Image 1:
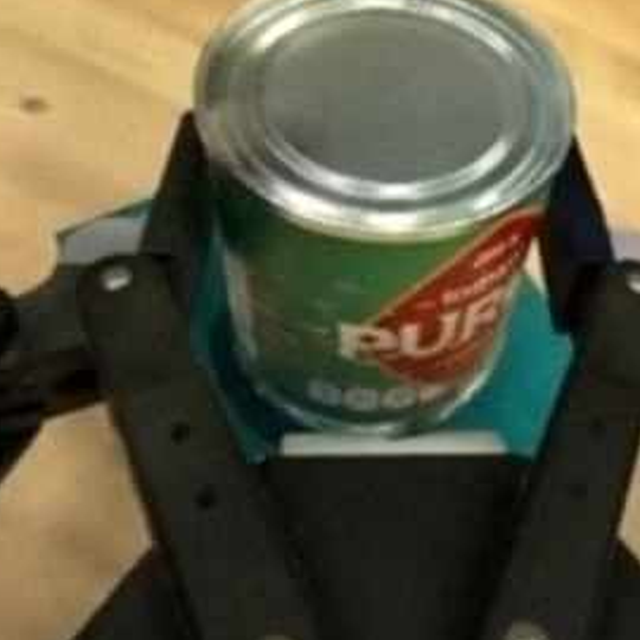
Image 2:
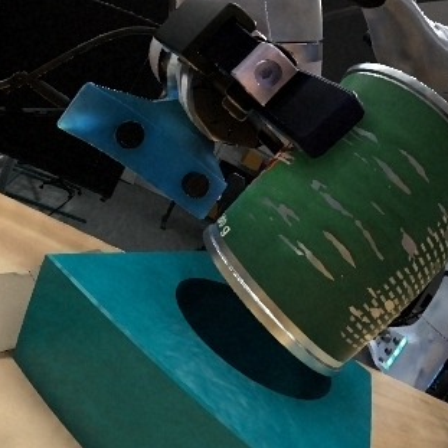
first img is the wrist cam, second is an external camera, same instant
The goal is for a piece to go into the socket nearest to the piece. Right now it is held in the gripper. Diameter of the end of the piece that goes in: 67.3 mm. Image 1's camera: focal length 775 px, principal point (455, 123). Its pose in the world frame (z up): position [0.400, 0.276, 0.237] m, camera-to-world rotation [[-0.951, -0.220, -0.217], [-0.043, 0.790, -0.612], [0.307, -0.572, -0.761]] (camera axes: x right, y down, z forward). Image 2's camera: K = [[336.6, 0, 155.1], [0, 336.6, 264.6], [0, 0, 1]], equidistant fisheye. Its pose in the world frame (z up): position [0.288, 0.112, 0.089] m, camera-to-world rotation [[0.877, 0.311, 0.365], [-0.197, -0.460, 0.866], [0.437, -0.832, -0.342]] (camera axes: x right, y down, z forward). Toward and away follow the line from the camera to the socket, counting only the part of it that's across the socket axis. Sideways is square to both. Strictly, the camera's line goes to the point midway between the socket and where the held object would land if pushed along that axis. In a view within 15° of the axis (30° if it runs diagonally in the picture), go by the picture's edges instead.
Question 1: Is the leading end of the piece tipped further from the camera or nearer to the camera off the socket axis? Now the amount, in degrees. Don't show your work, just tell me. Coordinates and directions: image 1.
3° nearer
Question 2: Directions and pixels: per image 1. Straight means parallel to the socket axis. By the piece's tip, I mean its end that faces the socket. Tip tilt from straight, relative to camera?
3° toward the camera.
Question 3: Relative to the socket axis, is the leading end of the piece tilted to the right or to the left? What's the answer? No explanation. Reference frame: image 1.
right
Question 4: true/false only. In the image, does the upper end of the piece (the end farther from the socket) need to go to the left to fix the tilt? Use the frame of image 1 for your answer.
false
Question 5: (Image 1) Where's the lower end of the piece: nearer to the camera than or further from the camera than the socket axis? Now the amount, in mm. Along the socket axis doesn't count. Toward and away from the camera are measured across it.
1.8 mm further
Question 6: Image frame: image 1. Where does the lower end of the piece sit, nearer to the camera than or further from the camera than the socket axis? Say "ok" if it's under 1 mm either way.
further
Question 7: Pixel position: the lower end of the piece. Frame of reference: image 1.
(371, 303)
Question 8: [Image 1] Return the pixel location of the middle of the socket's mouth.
(346, 324)
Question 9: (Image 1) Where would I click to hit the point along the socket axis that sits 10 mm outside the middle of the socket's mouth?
(353, 309)
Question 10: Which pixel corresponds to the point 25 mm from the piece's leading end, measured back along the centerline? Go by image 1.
(376, 244)
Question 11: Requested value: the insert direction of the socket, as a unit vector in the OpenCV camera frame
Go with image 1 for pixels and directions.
[-0.31, 0.57, 0.76]
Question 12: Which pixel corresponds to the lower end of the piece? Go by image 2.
(274, 298)
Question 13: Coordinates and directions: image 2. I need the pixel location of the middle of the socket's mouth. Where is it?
(258, 331)
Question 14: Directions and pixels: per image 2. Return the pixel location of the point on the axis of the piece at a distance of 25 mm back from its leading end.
(325, 247)
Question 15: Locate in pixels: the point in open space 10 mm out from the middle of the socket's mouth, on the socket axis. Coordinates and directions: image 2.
(273, 309)
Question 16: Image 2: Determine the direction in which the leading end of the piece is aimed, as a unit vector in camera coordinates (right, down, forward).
[-0.62, 0.70, 0.37]
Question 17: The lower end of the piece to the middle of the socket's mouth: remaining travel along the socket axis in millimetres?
14.2 mm
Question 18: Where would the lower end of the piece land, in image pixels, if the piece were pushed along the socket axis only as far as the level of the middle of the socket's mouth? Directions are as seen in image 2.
(252, 330)
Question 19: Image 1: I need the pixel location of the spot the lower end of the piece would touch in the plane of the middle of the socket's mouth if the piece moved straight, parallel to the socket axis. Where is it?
(359, 325)
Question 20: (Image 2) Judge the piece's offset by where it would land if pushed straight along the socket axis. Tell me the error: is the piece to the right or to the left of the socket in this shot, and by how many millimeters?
To the left, 2.1 millimeters
